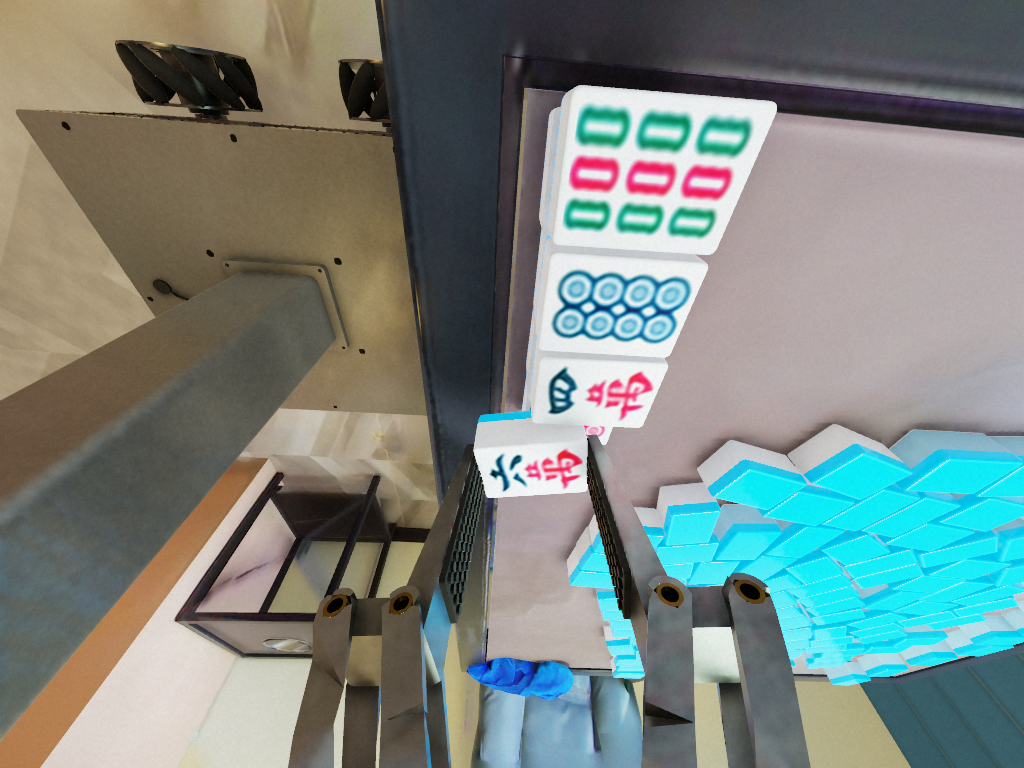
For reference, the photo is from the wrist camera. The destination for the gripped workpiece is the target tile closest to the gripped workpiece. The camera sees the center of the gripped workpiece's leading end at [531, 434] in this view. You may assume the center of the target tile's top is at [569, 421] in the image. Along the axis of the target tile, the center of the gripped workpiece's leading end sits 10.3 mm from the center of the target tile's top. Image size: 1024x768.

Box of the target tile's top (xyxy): [520, 393, 624, 446]
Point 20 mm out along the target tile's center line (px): [574, 449]
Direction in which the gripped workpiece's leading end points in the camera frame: [0.02, -0.57, 0.82]
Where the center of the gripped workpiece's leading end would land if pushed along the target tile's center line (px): [530, 421]
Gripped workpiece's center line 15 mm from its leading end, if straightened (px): [532, 457]
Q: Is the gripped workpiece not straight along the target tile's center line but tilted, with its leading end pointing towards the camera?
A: No
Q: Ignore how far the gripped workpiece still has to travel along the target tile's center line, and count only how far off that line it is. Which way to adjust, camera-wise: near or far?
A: Far.
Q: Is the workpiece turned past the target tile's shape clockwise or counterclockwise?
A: counterclockwise
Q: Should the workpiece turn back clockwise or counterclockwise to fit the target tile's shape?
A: clockwise
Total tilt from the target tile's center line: 4°
